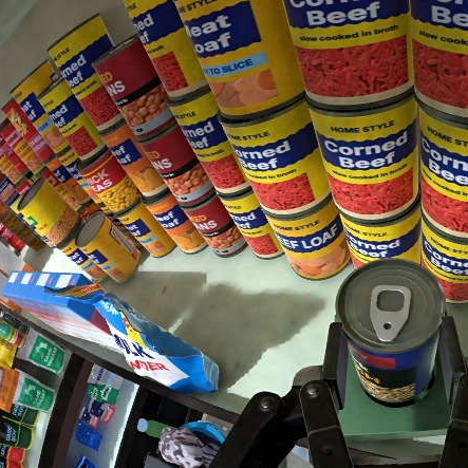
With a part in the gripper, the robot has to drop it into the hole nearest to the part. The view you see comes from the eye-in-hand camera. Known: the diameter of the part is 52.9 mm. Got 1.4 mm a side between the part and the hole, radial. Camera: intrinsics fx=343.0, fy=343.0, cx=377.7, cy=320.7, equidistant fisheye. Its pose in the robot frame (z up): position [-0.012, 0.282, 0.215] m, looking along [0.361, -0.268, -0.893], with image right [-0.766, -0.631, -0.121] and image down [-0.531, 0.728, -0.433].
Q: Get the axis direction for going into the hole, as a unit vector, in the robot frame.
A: [0.00, 0.00, -1.00]

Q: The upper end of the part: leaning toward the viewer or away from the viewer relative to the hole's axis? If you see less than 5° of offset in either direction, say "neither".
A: neither

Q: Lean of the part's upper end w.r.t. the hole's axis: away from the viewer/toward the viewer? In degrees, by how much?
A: 3° away

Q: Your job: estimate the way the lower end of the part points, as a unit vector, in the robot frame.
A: [0.00, 0.08, -1.00]

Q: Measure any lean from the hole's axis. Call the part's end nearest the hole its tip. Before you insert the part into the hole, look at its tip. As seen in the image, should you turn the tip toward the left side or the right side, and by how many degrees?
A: The right side, 4 degrees

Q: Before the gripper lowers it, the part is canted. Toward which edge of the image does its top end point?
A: Right

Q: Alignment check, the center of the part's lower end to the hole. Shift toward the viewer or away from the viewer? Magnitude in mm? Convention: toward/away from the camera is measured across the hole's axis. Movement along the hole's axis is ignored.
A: 0.3 mm toward
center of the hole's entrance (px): (396, 369)
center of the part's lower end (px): (395, 365)
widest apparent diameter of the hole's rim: 79 px
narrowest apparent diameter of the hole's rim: 74 px
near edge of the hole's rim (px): (405, 406)
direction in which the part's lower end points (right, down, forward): [0.07, 0.49, 0.87]
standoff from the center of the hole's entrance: 7.3 mm
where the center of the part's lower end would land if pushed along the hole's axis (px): (395, 368)
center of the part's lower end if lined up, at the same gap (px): (395, 365)
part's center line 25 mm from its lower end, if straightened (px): (391, 353)
